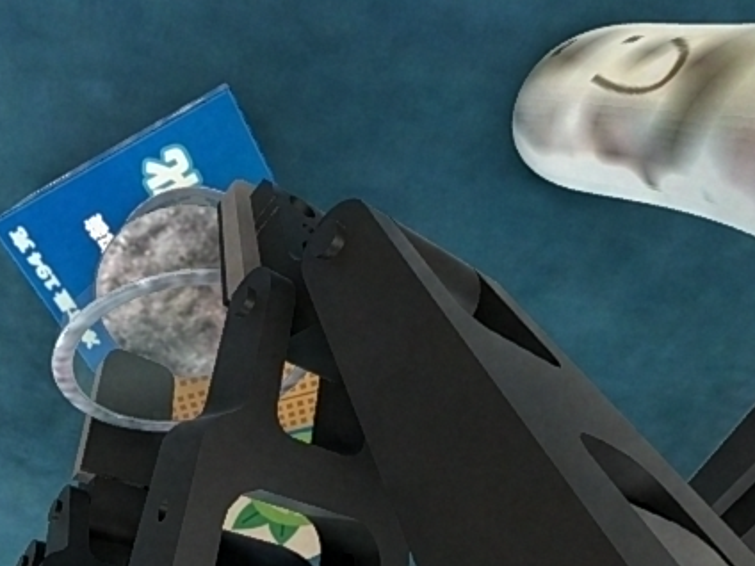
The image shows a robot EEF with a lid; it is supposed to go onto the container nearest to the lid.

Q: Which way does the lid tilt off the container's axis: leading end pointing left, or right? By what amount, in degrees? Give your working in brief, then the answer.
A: Leading end at (188, 344)
10 mm back along its center line: (193, 380)
If it were straight, that would be at (186, 366)
The difference has a component of 8.3 px right
At about 4.53 px/mm, that's 8.3 / 4.53 = 1.8 mm
Its tail end leans asin(1.8 / 10) = 10° that way, so its leading end points left
=> 10 degrees left

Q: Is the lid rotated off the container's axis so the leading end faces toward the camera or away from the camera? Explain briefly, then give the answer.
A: If it were straight, the lid would be seen about 30° from end-on
It's seen about 53° from end-on
Its tail end leans 53 - 30 = 23° away from the camera, so its leading end points toward the camera
=> Toward

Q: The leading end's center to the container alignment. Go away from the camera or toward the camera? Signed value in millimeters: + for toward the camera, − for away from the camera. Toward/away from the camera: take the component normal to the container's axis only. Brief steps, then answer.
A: Leading end at (188, 344), container at (190, 296)
Gap along the axis ≈ 35.5 mm
Pushed straight on, it lands at (193, 285)
Its miss has a component of 11.7 px toward the camera
Scale that way ≈ 3.03 px/mm
Offset = 11.7 / 3.03 = 3.9 mm
=> -3.9
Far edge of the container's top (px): (182, 378)
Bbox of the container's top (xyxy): [93, 202, 286, 378]
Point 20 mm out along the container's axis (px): (187, 327)
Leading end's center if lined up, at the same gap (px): (184, 357)
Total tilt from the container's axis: 25 degrees
